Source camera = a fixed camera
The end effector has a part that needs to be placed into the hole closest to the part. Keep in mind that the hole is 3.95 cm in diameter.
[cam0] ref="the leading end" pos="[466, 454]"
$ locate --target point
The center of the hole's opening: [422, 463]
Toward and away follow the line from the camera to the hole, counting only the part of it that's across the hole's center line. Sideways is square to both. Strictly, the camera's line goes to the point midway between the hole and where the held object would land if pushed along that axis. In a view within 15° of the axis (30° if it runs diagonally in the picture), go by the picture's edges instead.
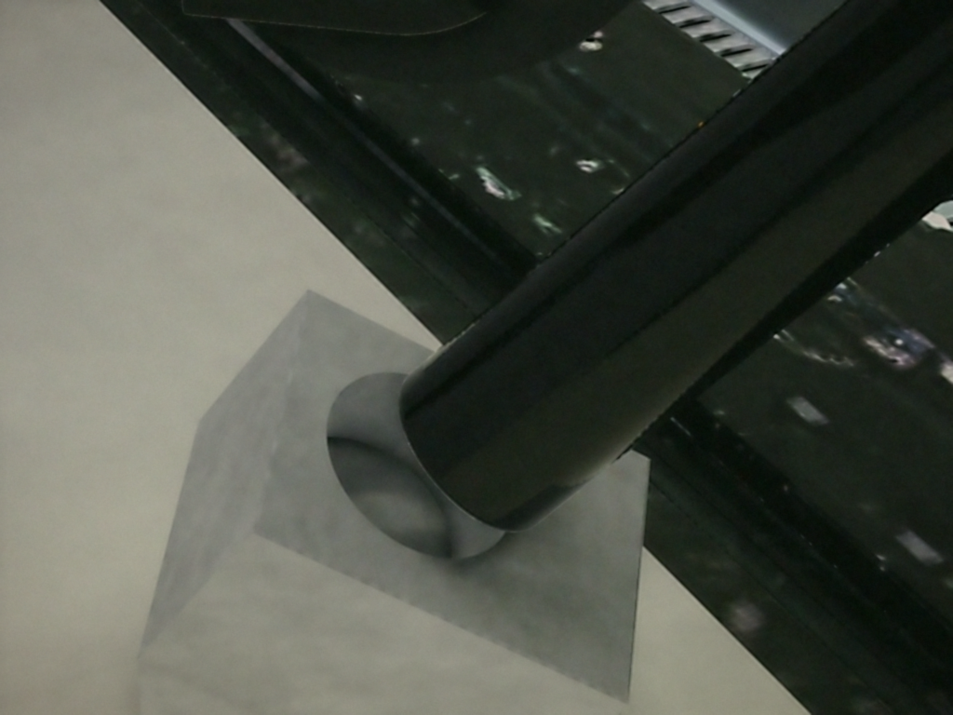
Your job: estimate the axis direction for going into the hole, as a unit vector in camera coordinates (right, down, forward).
[-0.51, 0.55, 0.66]

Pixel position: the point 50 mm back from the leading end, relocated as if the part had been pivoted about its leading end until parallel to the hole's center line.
[618, 299]

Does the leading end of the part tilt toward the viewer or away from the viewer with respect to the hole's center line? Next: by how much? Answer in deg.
Toward, 15°

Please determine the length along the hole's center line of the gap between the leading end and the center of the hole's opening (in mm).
6.5 mm

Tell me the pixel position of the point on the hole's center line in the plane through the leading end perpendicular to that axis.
[440, 444]

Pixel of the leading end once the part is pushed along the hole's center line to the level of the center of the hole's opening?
[447, 473]

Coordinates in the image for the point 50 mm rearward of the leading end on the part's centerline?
[664, 290]
